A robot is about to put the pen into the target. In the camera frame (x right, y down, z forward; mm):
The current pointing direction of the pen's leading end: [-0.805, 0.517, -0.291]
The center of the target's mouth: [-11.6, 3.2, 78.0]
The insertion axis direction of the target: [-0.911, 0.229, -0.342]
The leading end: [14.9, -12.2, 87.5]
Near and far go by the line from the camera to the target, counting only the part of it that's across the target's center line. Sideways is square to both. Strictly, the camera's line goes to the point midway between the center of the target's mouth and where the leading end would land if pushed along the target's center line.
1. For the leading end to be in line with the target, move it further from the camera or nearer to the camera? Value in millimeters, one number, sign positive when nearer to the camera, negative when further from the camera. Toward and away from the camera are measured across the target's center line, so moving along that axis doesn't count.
-0.7
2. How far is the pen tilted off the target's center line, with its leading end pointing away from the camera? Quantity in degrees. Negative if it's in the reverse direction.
1
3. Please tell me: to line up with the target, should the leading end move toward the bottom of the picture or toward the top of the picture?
down
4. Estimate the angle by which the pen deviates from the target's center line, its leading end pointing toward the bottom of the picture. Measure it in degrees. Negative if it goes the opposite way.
18
